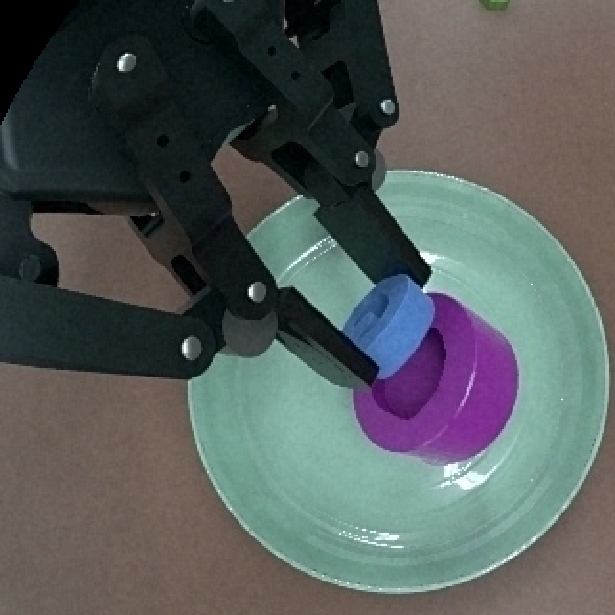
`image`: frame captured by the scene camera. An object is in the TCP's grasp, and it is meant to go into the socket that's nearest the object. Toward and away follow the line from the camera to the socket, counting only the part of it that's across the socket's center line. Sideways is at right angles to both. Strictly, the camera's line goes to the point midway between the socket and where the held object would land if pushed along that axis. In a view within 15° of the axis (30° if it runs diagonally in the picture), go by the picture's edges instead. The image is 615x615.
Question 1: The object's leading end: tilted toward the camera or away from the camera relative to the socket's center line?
Toward
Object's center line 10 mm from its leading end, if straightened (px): (376,324)
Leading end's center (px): (398,336)
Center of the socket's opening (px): (407,368)
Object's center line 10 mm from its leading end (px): (376,317)
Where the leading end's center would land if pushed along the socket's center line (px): (413,344)
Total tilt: 17.8 degrees
